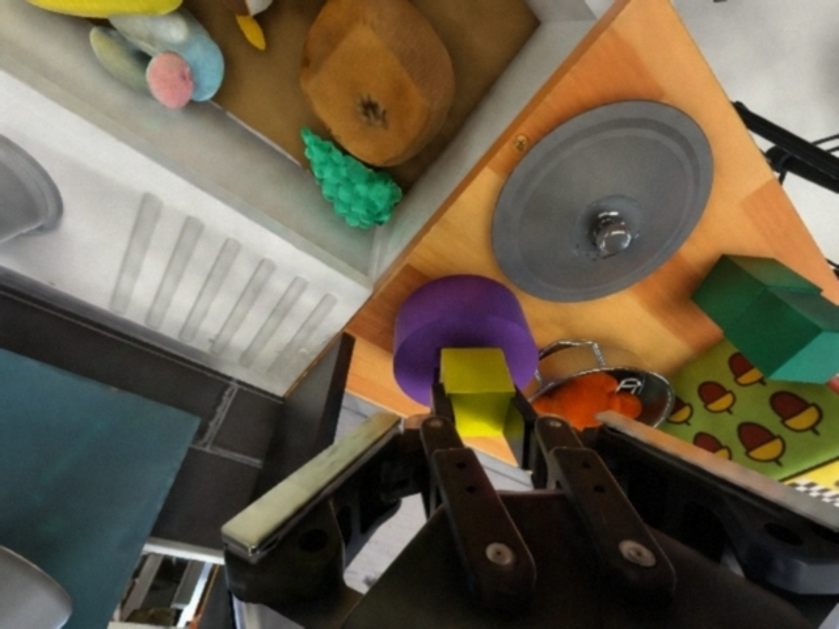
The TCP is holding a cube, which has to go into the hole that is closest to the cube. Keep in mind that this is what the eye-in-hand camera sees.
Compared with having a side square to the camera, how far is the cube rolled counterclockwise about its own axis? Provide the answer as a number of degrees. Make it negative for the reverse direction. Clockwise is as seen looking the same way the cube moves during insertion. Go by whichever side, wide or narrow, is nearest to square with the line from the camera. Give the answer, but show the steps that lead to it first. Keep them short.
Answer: Across its leading end, its midline runs from [440, 370] to [497, 370]
Square to the camera, that would run from [440, 375] to [497, 365]
So it's rolled about 13° clockwise
Final answer: -13
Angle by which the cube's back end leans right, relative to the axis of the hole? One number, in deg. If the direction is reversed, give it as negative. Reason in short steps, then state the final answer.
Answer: Leading end at [468, 370]
20 mm back along its center line: [474, 401]
If it were straight, that would be at [474, 403]
The difference has a component of 1.1 px right
At about 2.19 px/mm, that's 1.1 / 2.19 = 0.5 mm
Its back end leans asin(0.5 / 20) = 1° that way, so its leading end points left
Final answer: 1
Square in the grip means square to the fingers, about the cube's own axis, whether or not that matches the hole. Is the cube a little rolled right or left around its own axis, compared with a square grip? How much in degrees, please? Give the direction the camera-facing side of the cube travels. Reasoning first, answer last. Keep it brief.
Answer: Across its leading end, its midline runs from [440, 370] to [497, 370]
Square in the fingers, that would run from [440, 370] to [497, 370]
So it's rolled about 0°
Final answer: 0 deg
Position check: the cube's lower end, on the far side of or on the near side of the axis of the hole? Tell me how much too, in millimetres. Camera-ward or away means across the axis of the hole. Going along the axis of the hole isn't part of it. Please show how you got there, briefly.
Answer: Leading end at [468, 370], hole at [465, 370]
Gap along the axis ≈ 6.0 mm
Pushed straight in, it lands at [467, 361]
Its miss has a component of 8.1 px to the near side
Scale that way ≈ 1.28 px/mm
Offset = 8.1 / 1.28 = 6.3 mm
Final answer: Near side, 6.3 mm
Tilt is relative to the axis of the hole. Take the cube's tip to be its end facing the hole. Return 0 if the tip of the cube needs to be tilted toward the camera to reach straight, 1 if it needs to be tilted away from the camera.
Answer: 0
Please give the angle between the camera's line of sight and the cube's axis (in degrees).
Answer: 45 deg
